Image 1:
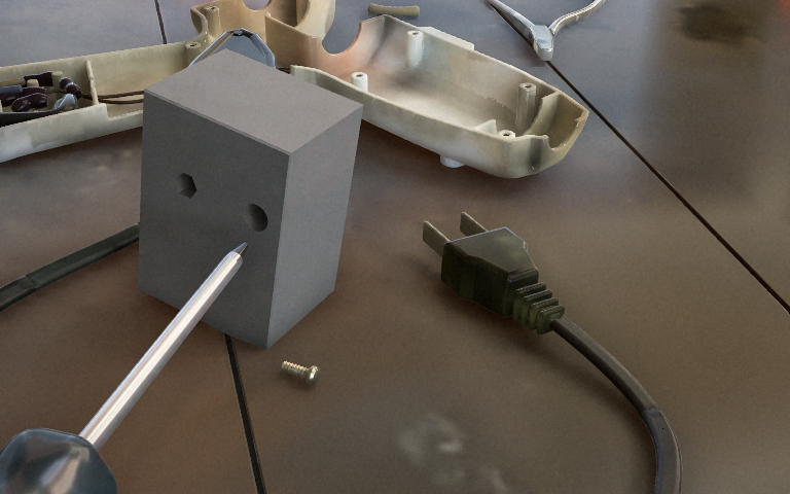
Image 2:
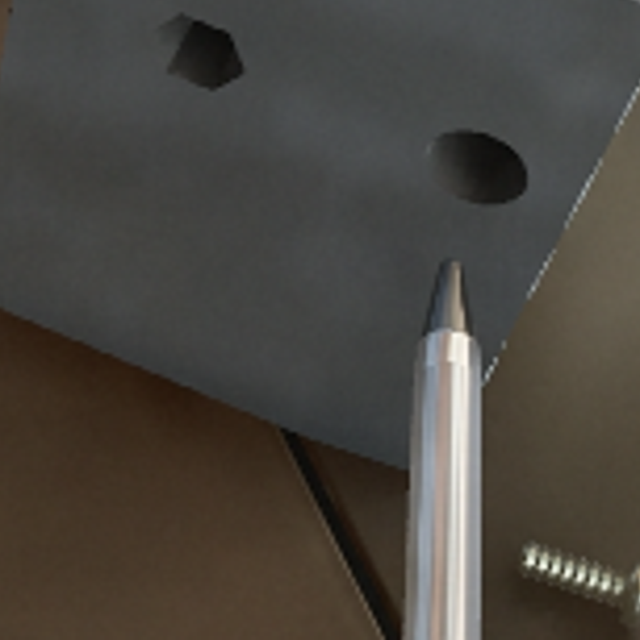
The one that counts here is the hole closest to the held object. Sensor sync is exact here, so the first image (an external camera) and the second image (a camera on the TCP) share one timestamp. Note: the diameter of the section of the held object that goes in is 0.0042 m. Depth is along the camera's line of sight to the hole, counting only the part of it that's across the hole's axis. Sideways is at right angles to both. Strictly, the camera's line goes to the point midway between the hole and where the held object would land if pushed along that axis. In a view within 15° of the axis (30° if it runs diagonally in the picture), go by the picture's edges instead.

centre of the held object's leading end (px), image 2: (450, 264)
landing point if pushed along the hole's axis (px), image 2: (467, 217)
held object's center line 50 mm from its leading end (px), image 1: (149, 366)
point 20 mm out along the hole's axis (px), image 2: (385, 413)
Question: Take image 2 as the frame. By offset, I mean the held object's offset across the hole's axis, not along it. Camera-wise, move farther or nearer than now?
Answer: Nearer
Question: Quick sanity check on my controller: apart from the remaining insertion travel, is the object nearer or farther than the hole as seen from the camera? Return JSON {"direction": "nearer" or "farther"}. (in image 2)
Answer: {"direction": "farther"}
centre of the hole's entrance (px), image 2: (476, 168)
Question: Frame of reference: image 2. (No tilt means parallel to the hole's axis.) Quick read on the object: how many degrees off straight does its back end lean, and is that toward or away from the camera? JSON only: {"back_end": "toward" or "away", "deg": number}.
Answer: {"back_end": "toward", "deg": 4}
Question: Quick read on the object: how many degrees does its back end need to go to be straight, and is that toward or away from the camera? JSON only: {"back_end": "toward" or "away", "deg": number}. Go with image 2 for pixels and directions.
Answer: {"back_end": "away", "deg": 4}
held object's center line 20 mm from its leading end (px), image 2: (445, 531)
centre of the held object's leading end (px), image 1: (245, 244)
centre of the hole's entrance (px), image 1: (255, 217)
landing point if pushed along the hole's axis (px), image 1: (256, 236)
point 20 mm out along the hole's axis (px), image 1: (200, 256)
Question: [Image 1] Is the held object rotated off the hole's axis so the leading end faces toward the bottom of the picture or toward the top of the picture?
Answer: up
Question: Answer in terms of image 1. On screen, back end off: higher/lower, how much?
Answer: Lower, 9°
